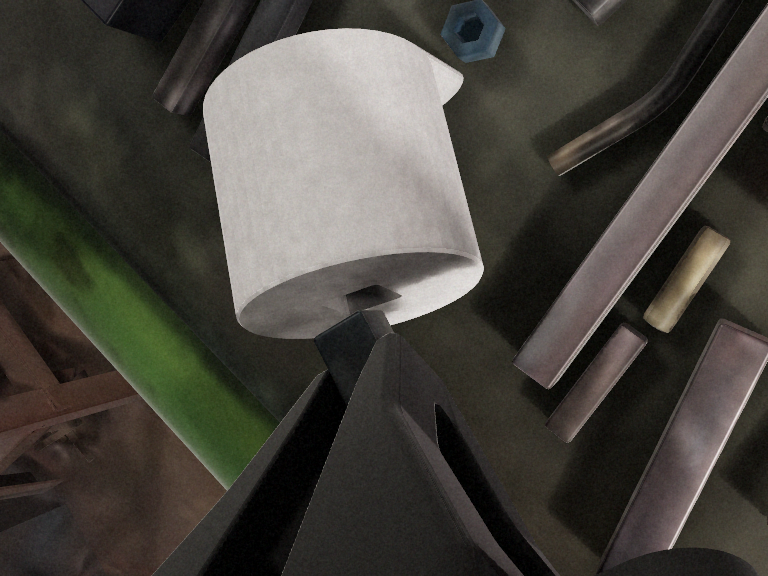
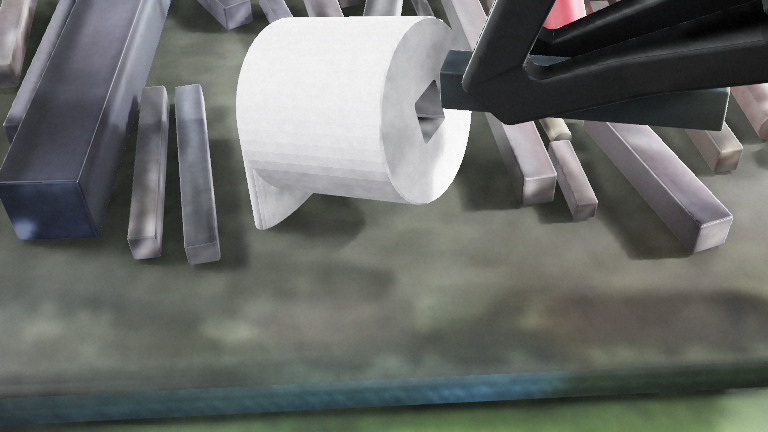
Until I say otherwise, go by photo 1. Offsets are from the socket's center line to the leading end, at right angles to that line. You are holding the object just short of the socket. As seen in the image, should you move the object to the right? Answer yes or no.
Yes
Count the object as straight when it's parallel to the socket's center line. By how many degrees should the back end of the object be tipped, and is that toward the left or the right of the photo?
16°, toward the left.
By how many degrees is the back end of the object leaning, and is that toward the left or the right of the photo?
16°, toward the right.
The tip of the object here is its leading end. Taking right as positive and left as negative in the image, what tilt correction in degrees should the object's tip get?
16°
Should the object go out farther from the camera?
Yes
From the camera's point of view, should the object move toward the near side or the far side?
Toward the far side.
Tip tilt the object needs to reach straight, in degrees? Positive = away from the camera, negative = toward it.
+5°
